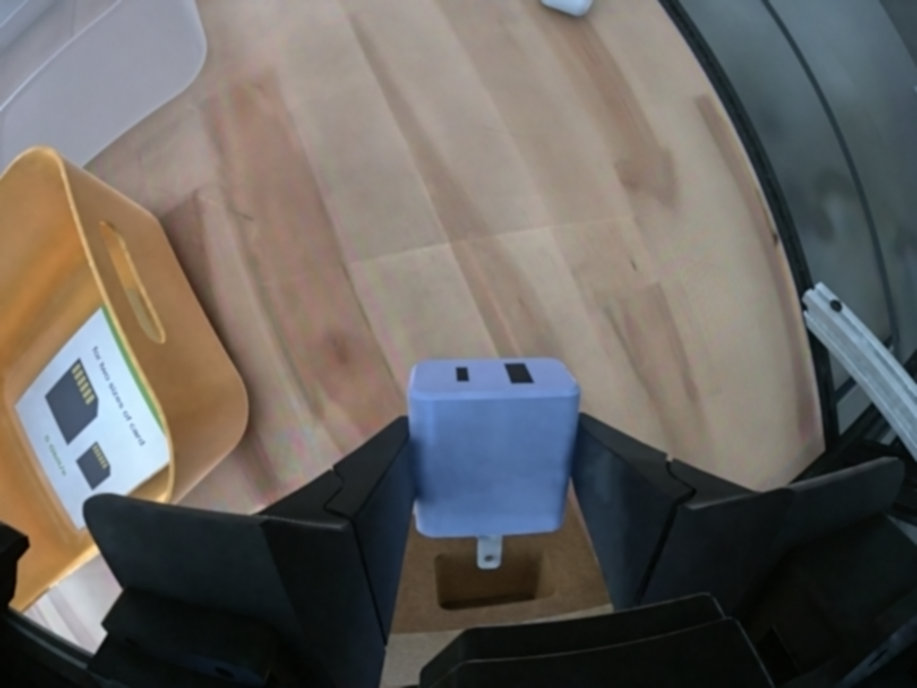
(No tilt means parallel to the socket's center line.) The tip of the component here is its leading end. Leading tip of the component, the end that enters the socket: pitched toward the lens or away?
Toward the lens
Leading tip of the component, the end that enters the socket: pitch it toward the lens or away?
Away
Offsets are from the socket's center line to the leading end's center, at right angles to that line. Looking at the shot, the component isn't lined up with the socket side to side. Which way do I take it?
Right
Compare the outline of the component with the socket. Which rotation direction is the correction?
Counterclockwise
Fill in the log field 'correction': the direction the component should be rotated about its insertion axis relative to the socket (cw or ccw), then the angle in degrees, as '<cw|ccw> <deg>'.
ccw 4
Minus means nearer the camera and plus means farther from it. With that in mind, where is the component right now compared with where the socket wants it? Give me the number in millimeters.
-5.7 mm
